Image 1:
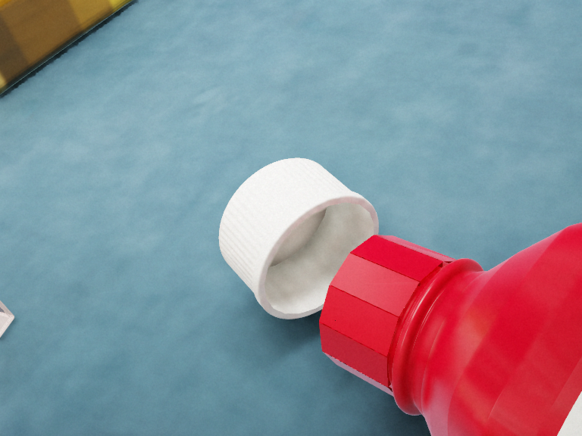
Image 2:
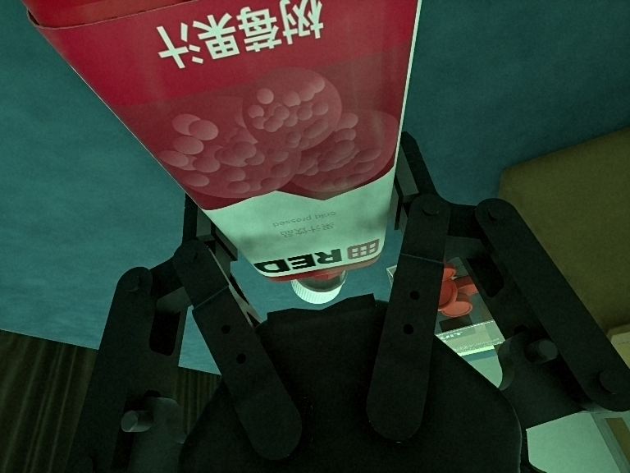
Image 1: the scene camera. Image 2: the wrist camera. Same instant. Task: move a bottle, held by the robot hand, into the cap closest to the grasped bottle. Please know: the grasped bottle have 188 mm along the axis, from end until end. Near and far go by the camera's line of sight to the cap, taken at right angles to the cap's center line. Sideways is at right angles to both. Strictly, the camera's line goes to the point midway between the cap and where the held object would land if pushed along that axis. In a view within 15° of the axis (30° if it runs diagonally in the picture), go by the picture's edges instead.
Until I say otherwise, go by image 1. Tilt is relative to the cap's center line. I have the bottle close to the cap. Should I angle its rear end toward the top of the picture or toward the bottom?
Bottom
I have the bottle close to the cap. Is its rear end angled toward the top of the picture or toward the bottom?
Top
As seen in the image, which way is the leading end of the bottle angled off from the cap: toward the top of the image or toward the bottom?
bottom
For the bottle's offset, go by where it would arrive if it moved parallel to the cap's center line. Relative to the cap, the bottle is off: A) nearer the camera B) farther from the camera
A
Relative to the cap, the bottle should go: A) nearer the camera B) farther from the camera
B
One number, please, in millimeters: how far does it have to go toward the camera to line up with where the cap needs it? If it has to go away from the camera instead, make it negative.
-2 mm
